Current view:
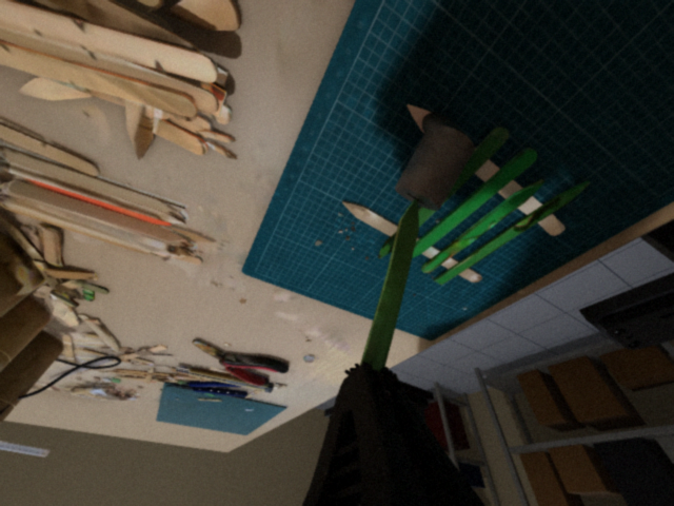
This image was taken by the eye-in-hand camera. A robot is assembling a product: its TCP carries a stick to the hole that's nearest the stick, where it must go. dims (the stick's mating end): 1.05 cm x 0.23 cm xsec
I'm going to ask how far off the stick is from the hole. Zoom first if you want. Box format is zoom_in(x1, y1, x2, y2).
zoom_in(330, 170, 440, 280)
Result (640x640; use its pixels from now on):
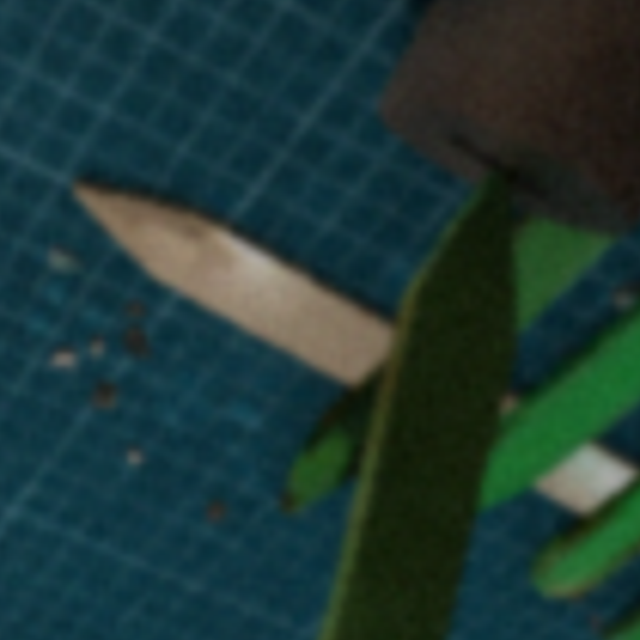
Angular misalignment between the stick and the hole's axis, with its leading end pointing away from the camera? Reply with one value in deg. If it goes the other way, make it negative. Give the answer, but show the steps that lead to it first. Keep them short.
If it were straight, the stick would be seen about 78° from end-on
It's seen about 55° from end-on
Its back end leans 78 - 55 = 23° nearer to the camera, so its leading end points further from the camera
Final answer: +23
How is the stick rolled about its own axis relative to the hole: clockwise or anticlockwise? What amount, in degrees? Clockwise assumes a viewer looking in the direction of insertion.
anticlockwise, 2°
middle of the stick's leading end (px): [496, 175]
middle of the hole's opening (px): [501, 169]
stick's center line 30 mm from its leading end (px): [412, 490]
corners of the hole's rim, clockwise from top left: [443, 136], [461, 137], [559, 202], [539, 199]
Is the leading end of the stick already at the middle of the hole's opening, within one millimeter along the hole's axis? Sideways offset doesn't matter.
yes
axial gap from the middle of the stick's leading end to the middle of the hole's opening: 0.8 mm
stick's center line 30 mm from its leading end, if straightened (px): [320, 482]
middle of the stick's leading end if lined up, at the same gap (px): [496, 177]
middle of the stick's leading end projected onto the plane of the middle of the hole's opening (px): [501, 167]
